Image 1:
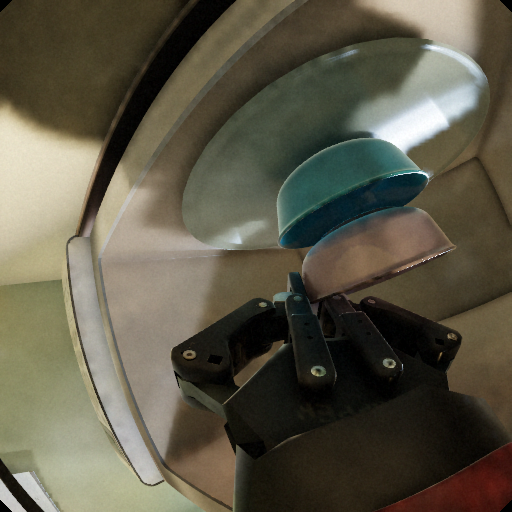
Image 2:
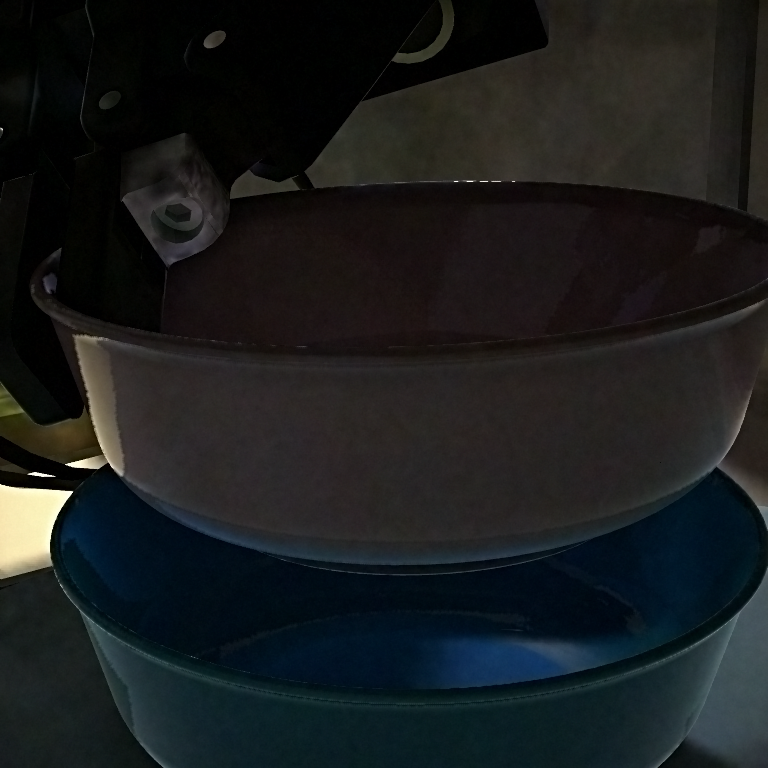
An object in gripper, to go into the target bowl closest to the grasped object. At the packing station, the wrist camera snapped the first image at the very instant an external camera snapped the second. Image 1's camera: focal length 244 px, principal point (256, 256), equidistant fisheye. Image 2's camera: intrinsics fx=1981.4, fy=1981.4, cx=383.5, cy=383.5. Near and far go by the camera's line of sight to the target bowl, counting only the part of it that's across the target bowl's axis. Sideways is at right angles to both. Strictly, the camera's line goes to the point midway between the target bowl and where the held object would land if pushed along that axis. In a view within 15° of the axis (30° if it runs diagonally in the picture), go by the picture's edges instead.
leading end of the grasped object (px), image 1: (360, 228)
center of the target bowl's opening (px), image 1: (356, 216)
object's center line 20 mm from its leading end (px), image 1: (370, 253)
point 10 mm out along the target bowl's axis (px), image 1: (361, 229)
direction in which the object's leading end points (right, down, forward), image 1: [-0.27, -0.92, 0.28]
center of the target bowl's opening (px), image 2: (408, 519)
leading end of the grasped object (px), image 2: (423, 500)
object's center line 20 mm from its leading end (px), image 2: (418, 379)
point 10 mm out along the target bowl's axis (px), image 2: (408, 463)
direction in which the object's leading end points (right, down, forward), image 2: [0.04, 0.96, 0.28]
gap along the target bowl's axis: 7.1 mm
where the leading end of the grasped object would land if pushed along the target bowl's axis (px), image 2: (422, 541)
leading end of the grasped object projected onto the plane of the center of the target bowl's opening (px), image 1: (356, 219)

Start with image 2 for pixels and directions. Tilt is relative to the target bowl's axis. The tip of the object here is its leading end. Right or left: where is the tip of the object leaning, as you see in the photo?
right

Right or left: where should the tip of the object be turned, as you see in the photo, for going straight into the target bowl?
left

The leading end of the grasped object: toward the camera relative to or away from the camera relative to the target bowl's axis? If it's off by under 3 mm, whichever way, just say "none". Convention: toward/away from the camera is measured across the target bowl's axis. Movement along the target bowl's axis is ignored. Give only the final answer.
toward

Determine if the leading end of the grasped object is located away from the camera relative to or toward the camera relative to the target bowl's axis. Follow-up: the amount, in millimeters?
8.3 mm toward

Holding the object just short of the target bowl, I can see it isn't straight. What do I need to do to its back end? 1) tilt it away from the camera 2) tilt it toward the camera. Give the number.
2
